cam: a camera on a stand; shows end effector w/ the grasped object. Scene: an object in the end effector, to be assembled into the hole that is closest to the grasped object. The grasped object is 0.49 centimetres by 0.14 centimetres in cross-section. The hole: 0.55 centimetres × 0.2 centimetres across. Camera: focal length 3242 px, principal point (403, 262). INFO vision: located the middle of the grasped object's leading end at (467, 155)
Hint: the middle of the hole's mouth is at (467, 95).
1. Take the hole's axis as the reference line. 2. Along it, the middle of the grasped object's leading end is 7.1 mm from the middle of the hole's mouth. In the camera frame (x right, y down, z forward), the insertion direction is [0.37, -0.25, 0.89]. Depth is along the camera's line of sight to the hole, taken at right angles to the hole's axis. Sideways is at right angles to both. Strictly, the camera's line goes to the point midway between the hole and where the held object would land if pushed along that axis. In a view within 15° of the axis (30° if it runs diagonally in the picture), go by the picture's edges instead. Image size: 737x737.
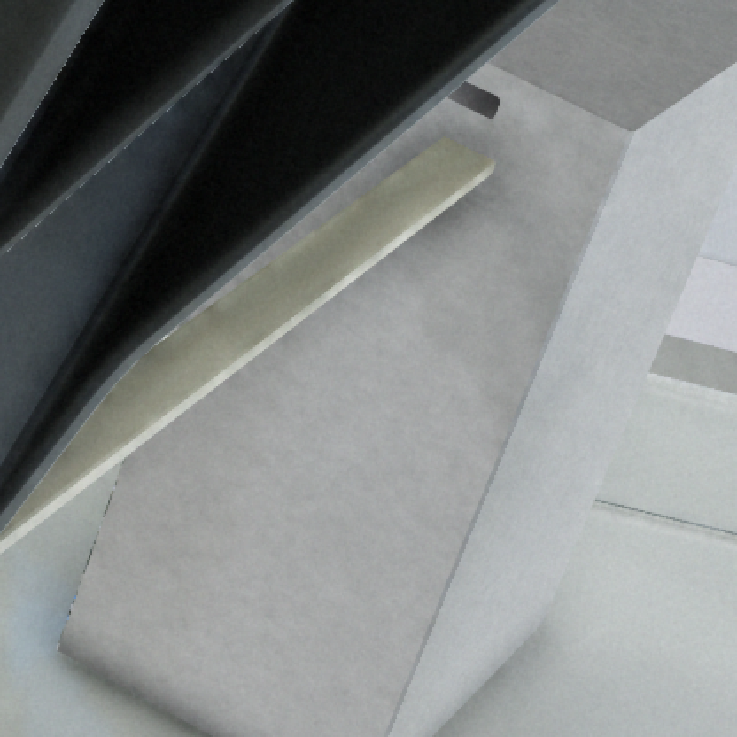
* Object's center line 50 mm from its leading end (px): (175, 374)
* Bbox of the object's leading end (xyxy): [437, 135, 496, 175]
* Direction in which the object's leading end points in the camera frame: [0.40, -0.32, 0.86]
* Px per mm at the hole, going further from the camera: 11.2
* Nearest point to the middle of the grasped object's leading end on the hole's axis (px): (435, 113)
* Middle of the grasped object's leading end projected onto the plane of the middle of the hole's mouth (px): (498, 136)
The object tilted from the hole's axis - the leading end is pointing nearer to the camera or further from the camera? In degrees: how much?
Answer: Nearer, 4°
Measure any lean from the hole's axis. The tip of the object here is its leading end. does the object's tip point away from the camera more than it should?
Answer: no
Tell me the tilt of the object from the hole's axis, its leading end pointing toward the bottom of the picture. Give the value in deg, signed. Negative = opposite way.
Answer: -3
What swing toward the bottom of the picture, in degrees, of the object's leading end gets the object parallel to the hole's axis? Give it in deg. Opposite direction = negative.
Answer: 3
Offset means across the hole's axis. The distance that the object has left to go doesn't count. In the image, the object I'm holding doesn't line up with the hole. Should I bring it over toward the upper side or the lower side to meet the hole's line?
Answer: upper
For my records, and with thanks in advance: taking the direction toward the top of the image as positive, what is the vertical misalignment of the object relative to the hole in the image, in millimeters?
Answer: -4.2 mm
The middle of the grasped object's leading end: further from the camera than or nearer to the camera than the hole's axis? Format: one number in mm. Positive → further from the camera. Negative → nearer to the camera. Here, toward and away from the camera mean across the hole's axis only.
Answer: -0.5
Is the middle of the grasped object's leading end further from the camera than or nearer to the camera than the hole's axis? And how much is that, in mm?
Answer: Nearer, 0.5 mm
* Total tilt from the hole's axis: 5°
